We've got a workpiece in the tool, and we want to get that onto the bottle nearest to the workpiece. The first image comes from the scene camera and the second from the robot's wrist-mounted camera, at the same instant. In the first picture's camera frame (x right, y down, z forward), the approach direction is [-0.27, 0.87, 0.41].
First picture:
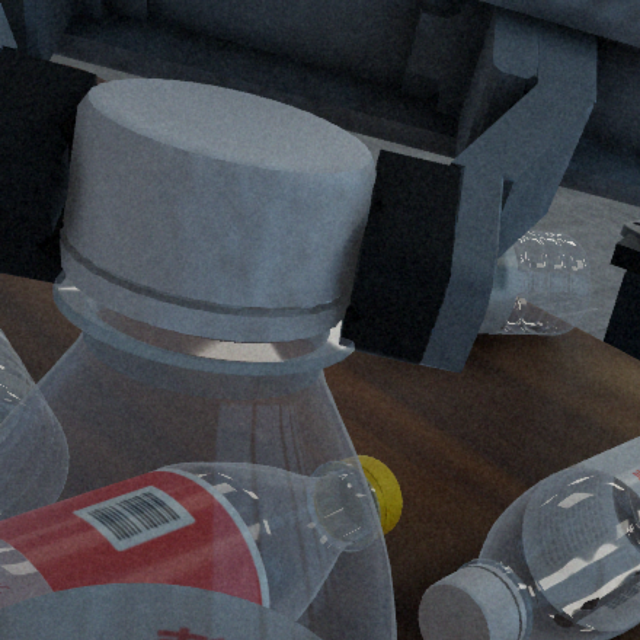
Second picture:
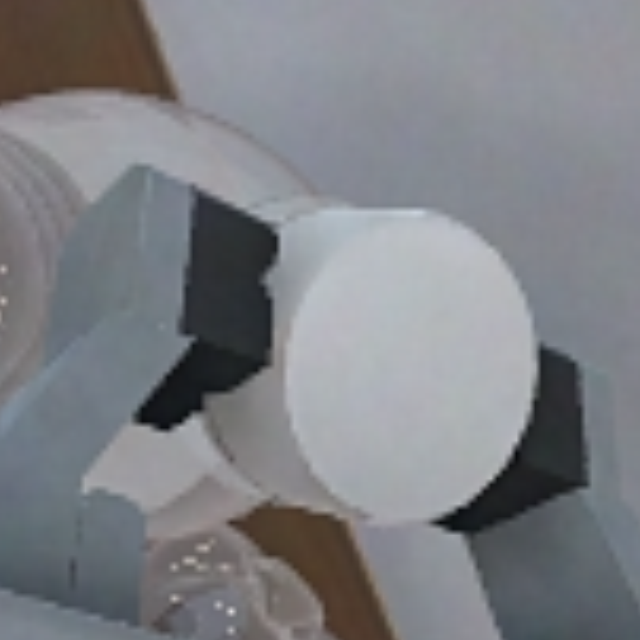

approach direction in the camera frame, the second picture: [-0.55, 0.01, 0.83]
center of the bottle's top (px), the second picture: (309, 351)
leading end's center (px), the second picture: (320, 357)
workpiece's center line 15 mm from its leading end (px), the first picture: (231, 151)
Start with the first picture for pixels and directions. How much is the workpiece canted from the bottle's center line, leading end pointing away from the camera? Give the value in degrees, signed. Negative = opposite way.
+1
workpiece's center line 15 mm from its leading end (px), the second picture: (400, 368)
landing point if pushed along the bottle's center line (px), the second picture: (314, 356)
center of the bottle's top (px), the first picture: (215, 293)
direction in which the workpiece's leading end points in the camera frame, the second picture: [-0.55, 0.03, 0.84]
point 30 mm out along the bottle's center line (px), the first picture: (257, 22)
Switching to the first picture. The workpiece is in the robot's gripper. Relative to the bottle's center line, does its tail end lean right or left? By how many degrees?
0°
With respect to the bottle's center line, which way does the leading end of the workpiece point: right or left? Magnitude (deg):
0°
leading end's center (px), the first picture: (210, 280)
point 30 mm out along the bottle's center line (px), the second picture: (483, 379)
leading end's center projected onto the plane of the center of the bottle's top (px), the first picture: (209, 291)
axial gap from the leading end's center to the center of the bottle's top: 1.3 mm
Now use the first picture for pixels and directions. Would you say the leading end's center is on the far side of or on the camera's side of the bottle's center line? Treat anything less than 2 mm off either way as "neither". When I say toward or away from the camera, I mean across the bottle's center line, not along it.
neither
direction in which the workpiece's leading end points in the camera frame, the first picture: [-0.28, 0.87, 0.42]
